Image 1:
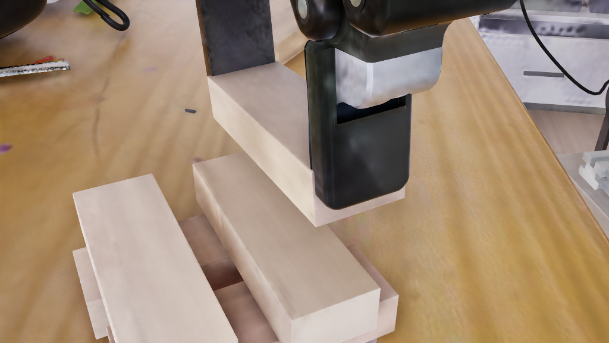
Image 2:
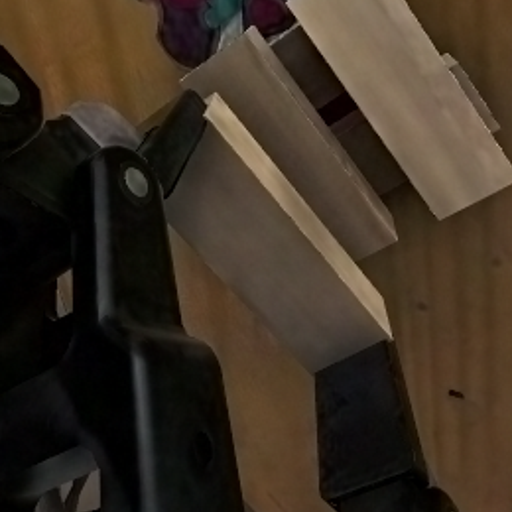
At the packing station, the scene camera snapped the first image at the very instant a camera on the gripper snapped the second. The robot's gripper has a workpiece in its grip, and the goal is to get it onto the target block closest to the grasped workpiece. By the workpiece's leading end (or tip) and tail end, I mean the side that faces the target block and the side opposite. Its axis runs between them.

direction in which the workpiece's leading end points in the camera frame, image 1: [0.07, 0.87, 0.48]
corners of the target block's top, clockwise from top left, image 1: [190, 163], [262, 145], [382, 288], [290, 322]
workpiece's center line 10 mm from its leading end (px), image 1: [292, 119]
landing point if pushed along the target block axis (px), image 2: [275, 197]
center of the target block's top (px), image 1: [273, 217]
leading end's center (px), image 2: [268, 225]
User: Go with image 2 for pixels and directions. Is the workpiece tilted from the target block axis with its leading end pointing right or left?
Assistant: left
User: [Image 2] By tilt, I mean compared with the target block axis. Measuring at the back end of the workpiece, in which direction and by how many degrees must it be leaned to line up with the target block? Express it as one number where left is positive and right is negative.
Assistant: +6°
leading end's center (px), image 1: [295, 152]
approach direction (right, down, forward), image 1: [0.00, 0.83, 0.55]
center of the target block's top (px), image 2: [290, 163]
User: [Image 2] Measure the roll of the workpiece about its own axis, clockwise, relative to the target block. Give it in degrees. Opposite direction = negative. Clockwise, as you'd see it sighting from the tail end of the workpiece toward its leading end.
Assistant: 0
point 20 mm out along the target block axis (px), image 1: [271, 157]
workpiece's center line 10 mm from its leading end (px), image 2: [266, 250]
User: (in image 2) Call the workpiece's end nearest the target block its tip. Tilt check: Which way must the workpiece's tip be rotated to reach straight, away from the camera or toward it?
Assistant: The tip must be rotated 3° away from the camera.
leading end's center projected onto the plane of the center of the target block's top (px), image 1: [295, 195]
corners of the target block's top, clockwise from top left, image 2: [175, 82], [245, 29], [399, 241], [328, 277]
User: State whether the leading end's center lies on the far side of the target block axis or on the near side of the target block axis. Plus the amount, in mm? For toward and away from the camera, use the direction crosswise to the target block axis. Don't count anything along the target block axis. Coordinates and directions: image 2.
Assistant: 12.0 mm to the far side
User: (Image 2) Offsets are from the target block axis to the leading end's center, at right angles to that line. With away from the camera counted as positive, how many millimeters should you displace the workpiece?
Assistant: -12.0 mm
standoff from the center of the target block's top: 15.4 mm
